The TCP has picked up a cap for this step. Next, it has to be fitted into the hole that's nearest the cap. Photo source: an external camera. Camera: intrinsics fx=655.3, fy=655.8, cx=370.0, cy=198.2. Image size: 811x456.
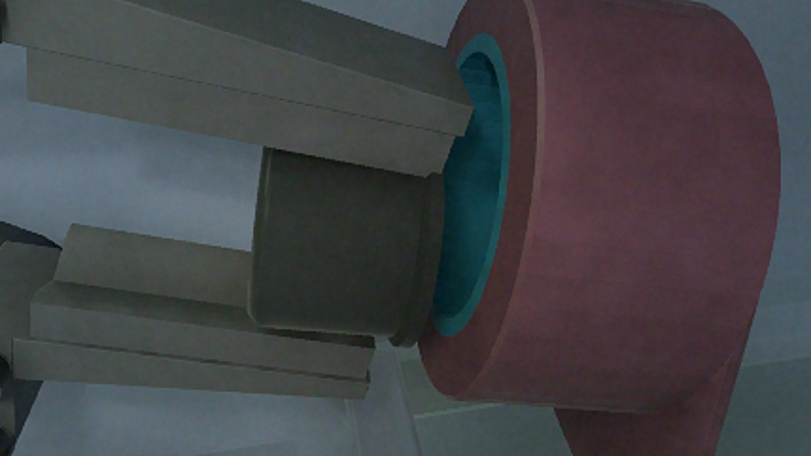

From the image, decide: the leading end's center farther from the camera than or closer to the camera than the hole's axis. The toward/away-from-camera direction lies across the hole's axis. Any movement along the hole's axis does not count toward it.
Farther
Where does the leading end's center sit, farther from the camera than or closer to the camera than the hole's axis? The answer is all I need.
Farther
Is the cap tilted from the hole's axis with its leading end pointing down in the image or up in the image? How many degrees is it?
Up, 0.4 deg
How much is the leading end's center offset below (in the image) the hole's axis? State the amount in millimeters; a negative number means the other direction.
8
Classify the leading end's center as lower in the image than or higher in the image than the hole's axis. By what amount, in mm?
Lower, 8 mm
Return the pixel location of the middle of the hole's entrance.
[456, 185]
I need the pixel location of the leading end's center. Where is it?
[414, 232]
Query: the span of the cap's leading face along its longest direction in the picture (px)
229 px
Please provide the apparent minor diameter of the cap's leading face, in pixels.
48 px
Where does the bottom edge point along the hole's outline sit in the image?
[441, 316]
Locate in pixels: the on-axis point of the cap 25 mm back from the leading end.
[264, 217]
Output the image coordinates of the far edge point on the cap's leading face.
[395, 226]
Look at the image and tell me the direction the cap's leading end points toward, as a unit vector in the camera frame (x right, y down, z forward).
[0.99, 0.10, 0.13]
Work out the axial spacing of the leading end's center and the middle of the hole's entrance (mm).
5 mm
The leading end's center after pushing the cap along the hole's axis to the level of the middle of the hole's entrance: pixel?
[442, 235]
